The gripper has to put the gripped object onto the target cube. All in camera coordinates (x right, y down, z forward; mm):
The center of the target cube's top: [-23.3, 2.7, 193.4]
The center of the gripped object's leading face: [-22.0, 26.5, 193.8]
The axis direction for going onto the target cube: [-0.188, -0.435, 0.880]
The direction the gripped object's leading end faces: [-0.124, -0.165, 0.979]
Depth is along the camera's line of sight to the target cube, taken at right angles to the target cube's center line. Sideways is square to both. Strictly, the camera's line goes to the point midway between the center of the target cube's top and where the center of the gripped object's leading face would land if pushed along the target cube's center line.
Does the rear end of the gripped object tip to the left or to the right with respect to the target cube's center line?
left

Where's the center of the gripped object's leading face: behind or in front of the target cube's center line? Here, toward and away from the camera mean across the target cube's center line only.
behind

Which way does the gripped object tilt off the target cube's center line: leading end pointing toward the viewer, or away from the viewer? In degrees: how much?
16.9° away
